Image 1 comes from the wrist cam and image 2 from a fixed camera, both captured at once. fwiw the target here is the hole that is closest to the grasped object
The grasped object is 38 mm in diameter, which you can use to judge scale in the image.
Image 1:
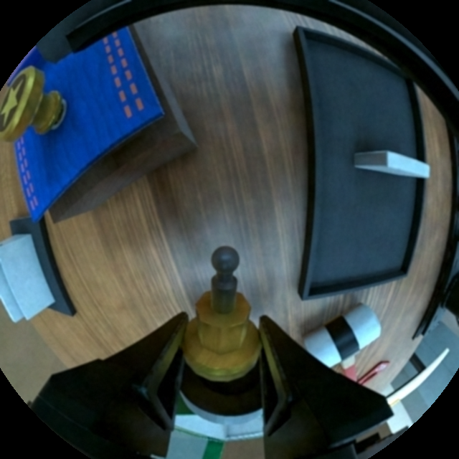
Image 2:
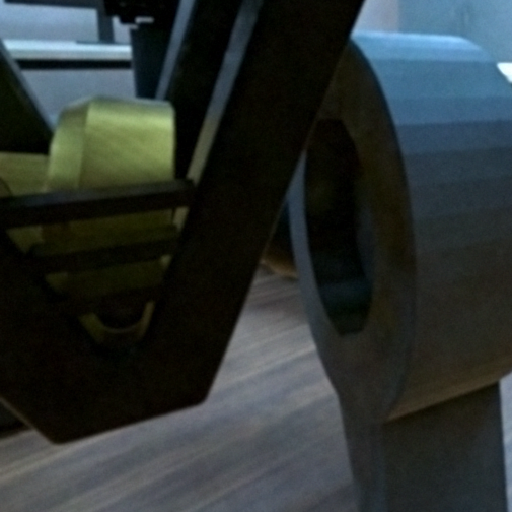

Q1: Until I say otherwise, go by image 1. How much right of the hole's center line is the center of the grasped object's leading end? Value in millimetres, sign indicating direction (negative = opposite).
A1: -5.6

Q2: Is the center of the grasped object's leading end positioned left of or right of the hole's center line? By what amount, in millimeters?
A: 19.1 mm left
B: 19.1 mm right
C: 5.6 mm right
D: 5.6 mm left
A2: D

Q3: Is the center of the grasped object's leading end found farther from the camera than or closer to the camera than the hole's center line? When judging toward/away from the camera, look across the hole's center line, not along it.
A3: Closer

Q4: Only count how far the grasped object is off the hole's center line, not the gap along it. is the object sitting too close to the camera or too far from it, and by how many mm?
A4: too close to the camera, 4.1 mm

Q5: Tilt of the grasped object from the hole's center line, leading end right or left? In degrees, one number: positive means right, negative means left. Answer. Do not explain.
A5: -1

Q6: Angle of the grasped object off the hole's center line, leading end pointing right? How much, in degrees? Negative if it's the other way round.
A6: -1

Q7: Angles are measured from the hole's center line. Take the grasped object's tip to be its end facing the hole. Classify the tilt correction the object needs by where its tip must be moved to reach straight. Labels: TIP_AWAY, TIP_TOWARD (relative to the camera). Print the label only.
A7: TIP_TOWARD

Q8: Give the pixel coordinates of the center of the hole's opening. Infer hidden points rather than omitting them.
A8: (230, 367)

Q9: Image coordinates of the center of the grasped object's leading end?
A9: (221, 347)

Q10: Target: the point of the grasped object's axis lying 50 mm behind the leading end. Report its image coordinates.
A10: (224, 273)

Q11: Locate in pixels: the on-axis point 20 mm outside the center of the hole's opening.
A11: (231, 349)

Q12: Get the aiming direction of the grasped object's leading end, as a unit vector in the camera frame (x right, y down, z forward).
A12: [-0.05, 0.90, 0.42]

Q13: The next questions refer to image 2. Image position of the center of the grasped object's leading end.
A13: (157, 236)

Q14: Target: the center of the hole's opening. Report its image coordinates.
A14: (333, 224)

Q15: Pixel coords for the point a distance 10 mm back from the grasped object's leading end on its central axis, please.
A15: (69, 237)

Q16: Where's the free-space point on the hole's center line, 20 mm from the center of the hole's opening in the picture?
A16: (207, 241)

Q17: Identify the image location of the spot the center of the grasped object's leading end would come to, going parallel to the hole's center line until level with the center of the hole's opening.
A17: (343, 212)

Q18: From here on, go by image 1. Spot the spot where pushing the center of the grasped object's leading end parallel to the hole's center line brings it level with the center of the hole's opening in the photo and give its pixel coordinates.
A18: (220, 371)
